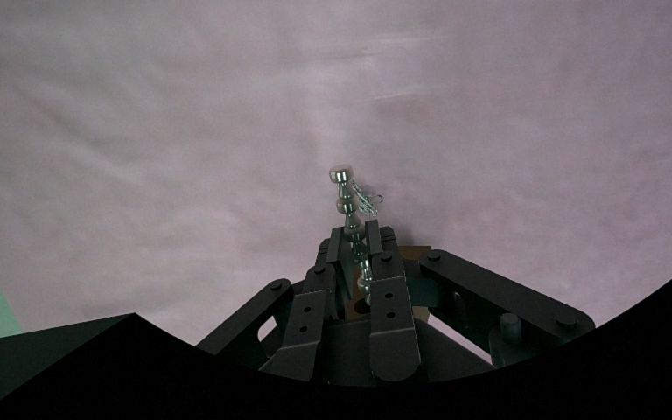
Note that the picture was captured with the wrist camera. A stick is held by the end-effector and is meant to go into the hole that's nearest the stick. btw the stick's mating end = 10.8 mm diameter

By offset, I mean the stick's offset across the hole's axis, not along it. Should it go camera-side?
No.

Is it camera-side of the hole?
Yes.

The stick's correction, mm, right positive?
-5 mm

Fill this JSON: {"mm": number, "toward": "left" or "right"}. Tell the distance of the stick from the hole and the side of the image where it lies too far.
{"mm": 5, "toward": "right"}
